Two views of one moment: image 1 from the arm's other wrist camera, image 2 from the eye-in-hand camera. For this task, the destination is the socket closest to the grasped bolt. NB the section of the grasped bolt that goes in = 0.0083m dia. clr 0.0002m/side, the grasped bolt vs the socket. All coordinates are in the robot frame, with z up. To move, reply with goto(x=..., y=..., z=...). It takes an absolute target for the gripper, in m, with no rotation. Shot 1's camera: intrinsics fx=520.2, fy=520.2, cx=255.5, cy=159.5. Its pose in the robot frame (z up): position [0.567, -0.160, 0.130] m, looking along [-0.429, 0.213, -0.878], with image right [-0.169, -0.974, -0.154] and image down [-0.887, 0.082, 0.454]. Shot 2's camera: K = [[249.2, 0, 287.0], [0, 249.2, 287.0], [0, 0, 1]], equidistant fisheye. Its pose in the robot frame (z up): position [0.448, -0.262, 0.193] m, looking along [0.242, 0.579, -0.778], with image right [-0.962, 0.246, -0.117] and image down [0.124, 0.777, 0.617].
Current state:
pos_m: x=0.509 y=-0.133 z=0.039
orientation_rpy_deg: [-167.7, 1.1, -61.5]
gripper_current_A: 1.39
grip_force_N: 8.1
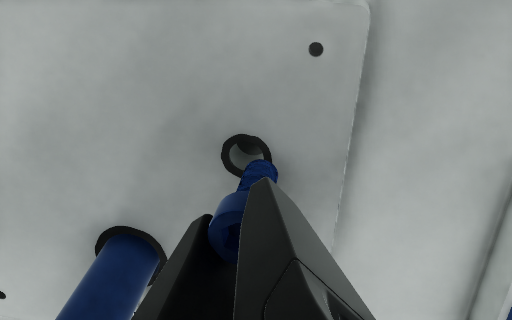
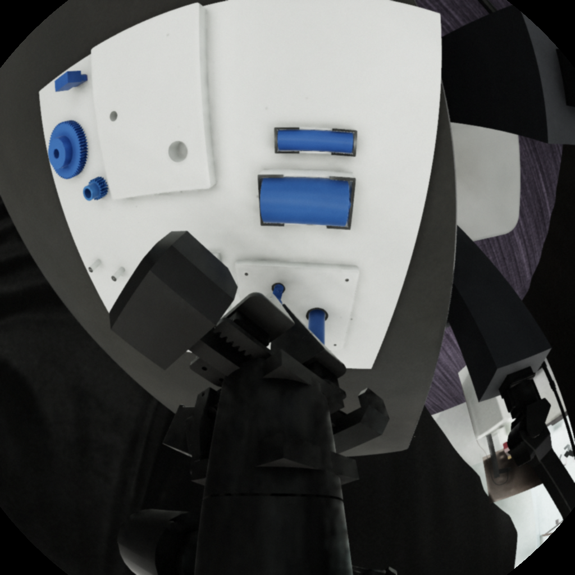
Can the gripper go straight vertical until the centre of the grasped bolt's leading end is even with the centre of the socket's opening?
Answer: goto(x=0.509, y=-0.133, z=0.035)
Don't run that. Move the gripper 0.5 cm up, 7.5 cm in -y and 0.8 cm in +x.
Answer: goto(x=0.517, y=-0.208, z=0.044)
